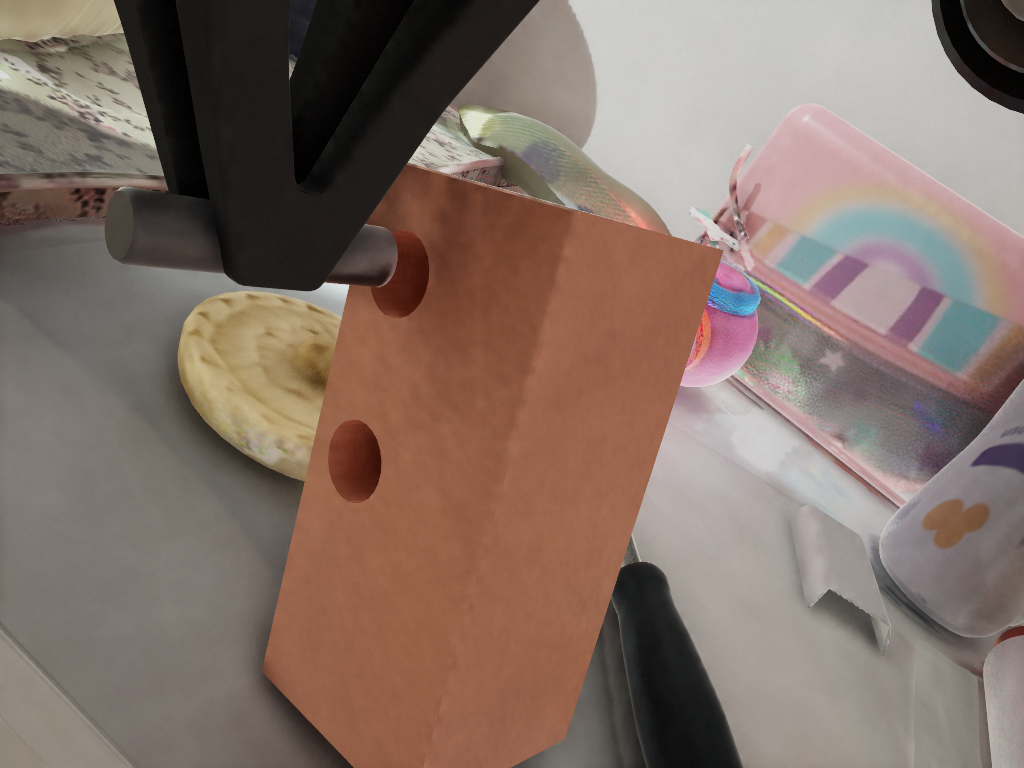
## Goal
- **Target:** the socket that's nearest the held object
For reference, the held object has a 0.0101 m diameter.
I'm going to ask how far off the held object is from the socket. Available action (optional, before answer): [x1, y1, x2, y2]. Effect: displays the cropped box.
[270, 130, 490, 350]
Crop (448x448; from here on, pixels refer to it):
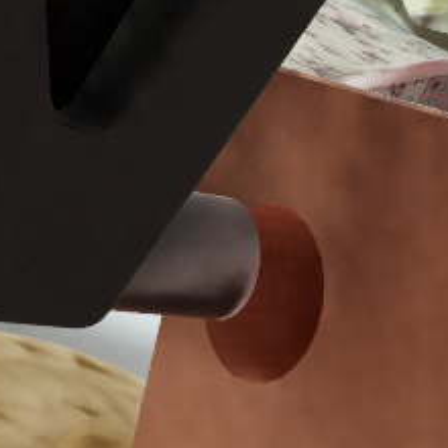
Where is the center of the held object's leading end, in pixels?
(234, 260)
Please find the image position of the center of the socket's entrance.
(261, 294)
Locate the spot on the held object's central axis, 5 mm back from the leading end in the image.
(186, 254)
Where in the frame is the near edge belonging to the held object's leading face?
(273, 266)
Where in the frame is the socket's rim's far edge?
(204, 285)
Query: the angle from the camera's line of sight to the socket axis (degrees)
49°
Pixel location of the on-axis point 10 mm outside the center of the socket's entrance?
(168, 281)
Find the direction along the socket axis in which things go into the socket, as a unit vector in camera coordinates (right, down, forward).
[0.65, 0.00, 0.76]
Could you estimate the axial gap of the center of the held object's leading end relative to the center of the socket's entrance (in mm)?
3.5 mm
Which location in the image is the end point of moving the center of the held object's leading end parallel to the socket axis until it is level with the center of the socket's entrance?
(266, 265)
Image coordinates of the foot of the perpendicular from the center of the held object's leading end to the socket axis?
(230, 289)
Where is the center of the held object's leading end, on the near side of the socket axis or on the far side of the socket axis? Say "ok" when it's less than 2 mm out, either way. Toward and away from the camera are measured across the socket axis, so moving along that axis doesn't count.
ok
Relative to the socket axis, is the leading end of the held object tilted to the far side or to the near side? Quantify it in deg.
Near side, 1°
